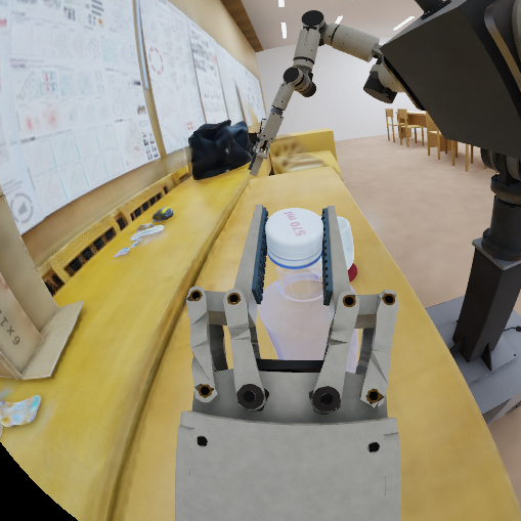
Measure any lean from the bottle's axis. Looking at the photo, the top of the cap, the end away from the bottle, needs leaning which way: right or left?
left

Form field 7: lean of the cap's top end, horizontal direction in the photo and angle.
Right, 8°

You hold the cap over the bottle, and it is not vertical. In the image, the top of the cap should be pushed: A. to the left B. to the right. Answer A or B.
A

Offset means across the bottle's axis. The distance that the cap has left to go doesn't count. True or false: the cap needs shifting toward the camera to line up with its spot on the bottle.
True

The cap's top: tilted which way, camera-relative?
Toward the camera.

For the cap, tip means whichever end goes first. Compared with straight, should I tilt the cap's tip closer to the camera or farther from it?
Closer to the camera.
